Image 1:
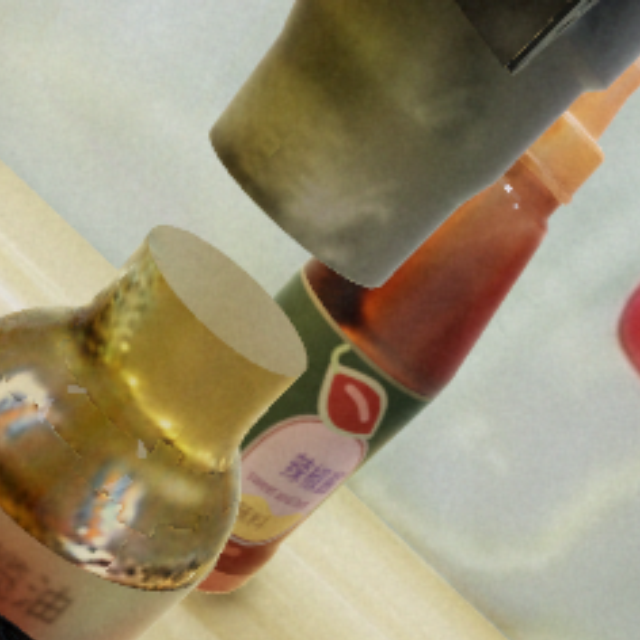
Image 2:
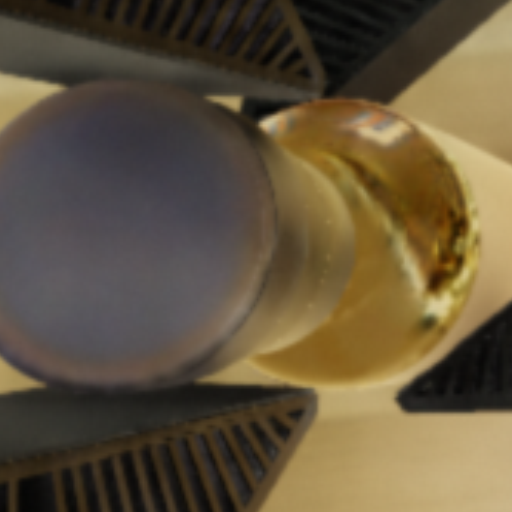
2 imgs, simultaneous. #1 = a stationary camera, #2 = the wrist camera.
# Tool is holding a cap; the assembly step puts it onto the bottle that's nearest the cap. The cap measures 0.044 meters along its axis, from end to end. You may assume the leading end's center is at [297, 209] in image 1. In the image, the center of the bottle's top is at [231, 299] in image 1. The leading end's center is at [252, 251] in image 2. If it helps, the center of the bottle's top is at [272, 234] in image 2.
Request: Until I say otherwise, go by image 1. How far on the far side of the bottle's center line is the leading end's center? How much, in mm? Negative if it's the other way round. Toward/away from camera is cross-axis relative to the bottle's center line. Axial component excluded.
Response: 3.1
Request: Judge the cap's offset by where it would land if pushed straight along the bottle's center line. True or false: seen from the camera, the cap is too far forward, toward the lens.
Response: False
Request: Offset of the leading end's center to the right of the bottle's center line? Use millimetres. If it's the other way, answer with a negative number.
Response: -1.3
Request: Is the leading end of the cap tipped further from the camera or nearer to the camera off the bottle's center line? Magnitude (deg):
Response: 1 degree nearer
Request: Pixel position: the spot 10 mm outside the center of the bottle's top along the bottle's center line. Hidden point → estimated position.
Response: [286, 238]
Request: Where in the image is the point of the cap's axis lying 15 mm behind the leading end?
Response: [385, 104]
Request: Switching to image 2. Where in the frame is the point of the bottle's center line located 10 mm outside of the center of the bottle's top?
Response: [247, 230]
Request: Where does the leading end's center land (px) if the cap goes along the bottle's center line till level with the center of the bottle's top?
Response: [283, 255]
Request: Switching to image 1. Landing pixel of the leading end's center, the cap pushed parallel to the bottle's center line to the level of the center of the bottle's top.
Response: [229, 286]
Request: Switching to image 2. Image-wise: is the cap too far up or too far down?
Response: Too far down
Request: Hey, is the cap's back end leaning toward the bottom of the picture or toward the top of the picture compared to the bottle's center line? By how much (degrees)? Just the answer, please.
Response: 0 degrees
